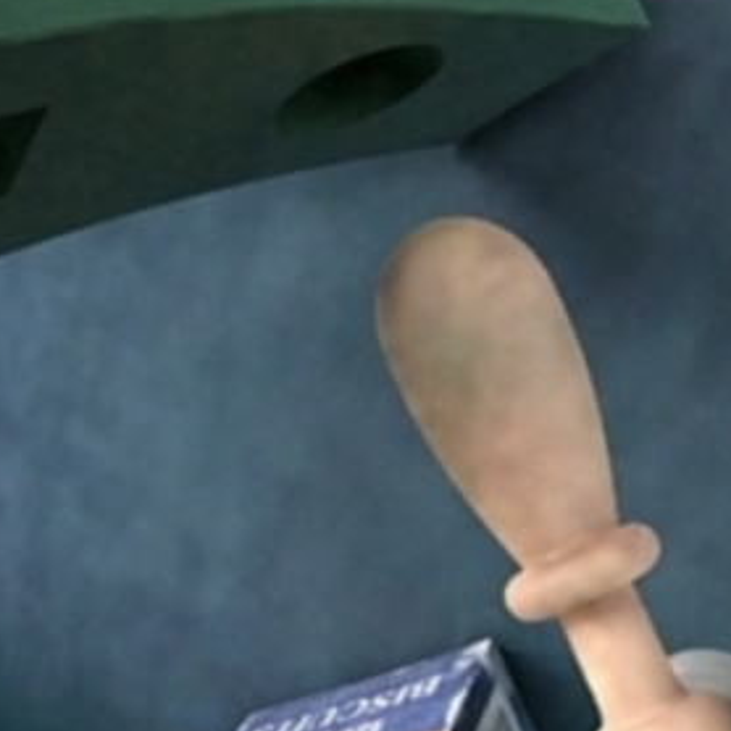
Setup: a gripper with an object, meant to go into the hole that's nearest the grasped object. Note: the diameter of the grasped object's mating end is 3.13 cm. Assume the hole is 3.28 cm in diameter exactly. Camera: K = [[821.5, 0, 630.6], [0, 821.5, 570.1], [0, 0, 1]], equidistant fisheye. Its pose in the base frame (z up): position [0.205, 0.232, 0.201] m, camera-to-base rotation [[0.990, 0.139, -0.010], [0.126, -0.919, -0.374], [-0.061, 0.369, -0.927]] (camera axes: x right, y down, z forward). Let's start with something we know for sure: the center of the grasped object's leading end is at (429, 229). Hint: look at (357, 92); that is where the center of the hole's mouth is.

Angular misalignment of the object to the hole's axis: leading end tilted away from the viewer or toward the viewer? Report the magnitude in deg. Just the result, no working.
away, 13.8°
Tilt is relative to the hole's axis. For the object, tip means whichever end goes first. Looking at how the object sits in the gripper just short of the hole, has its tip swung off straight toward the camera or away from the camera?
Its tip has swung 13.8° away from the camera.
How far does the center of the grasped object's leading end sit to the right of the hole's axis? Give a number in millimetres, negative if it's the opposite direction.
+2.3
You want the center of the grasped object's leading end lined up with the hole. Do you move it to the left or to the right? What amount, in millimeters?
left, 2.3 mm
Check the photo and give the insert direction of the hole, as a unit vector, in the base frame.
[-0.48, 0.87, 0.00]
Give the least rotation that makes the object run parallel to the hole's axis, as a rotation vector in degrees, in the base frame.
[12, 6, -4]
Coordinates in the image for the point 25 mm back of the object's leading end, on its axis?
(483, 351)
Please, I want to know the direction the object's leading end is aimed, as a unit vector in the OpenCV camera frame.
[-0.41, -0.91, -0.09]
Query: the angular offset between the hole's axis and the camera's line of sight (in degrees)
70.6°
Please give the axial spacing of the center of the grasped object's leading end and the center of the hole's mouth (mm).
28.1 mm
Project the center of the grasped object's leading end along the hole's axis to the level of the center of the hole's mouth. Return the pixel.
(372, 93)
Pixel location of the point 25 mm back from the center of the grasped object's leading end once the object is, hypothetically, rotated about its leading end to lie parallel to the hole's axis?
(483, 355)
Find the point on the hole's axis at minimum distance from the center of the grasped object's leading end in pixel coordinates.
(415, 231)
